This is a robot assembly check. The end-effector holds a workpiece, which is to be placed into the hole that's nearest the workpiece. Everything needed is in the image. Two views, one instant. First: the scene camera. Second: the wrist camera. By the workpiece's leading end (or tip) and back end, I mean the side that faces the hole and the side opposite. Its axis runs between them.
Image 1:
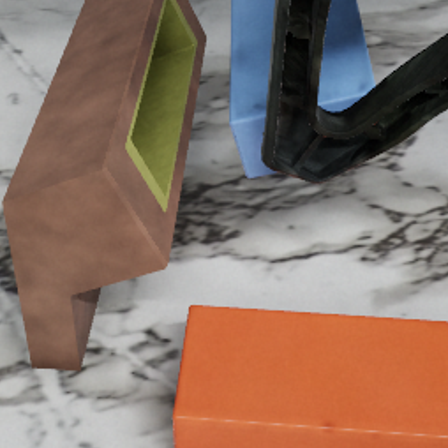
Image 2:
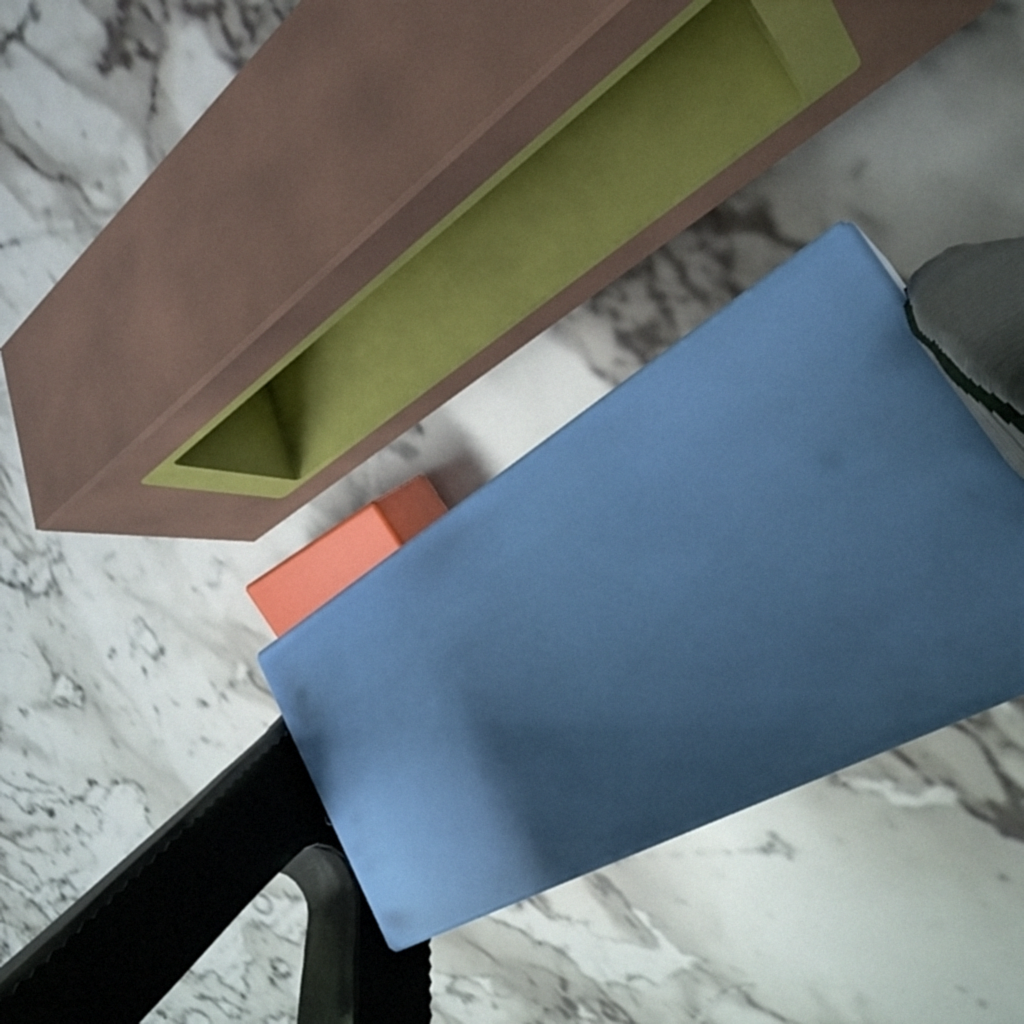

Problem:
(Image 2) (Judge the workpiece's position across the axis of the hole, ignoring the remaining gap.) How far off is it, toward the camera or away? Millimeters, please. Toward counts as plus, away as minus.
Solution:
-2 mm
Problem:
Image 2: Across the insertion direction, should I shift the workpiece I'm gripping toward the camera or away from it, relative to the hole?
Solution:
I should shift it toward the camera.
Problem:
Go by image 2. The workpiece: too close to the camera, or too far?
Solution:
Too far
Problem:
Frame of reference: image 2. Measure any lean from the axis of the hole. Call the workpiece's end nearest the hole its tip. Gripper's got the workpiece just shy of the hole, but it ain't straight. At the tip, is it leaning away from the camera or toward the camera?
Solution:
Toward
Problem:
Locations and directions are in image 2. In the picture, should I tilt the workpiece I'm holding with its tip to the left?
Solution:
No
